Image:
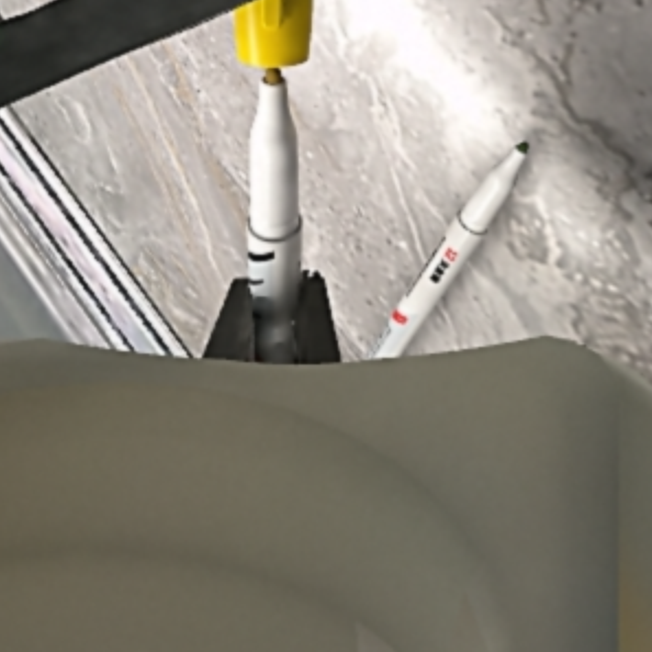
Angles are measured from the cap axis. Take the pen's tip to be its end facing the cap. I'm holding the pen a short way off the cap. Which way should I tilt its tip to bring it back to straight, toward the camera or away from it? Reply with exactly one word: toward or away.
away
